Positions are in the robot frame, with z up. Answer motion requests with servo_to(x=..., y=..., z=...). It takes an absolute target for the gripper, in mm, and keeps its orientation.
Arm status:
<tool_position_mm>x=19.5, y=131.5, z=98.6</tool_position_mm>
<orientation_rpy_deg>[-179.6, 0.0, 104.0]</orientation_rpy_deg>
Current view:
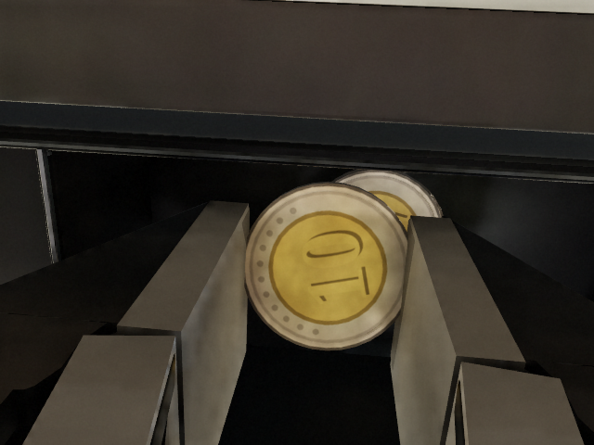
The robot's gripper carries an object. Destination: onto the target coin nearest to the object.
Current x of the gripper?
19.5 mm

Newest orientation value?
[-179.6, 0.0, 104.0]
